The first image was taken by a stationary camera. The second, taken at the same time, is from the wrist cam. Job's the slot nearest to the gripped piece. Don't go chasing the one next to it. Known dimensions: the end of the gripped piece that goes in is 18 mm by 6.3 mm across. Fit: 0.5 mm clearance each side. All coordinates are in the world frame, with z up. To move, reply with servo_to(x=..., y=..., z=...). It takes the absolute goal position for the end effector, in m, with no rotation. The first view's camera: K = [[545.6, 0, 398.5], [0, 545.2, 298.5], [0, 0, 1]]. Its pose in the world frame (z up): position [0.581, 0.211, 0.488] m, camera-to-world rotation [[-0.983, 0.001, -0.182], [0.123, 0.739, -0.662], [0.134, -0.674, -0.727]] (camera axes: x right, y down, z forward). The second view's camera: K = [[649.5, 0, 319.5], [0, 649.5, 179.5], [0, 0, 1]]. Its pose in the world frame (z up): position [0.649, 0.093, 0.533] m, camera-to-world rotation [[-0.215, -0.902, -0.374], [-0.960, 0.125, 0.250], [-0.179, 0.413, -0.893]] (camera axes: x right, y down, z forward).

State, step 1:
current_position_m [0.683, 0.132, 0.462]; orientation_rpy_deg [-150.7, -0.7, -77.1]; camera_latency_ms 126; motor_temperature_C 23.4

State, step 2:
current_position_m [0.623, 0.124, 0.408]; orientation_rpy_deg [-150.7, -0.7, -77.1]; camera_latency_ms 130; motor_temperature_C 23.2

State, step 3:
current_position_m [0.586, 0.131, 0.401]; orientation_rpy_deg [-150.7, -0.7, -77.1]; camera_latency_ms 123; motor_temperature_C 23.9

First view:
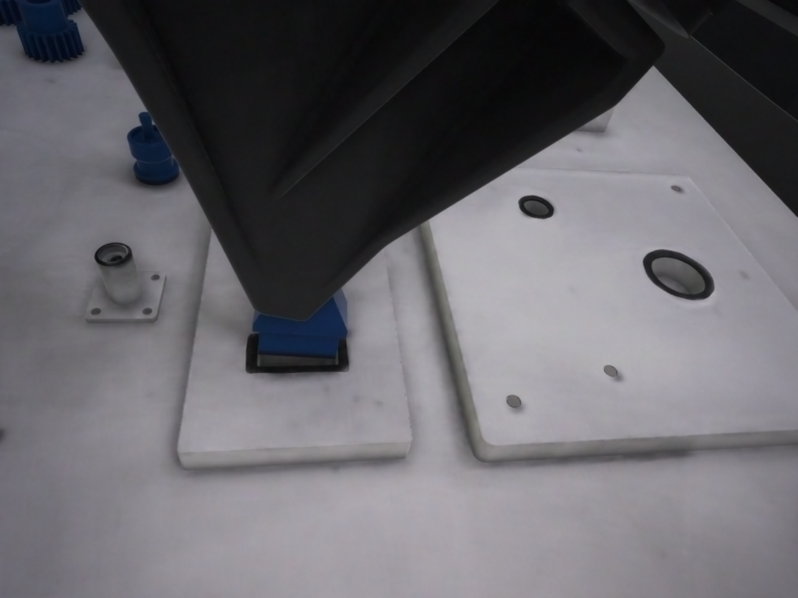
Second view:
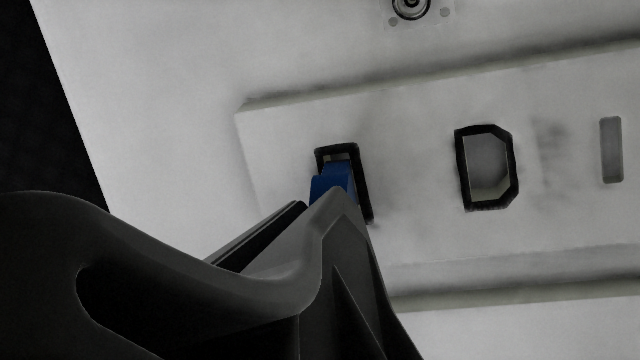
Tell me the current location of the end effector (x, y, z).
[0.586, 0.131, 0.401]
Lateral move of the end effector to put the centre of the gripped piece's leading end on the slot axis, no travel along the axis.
servo_to(x=0.586, y=0.132, z=0.401)
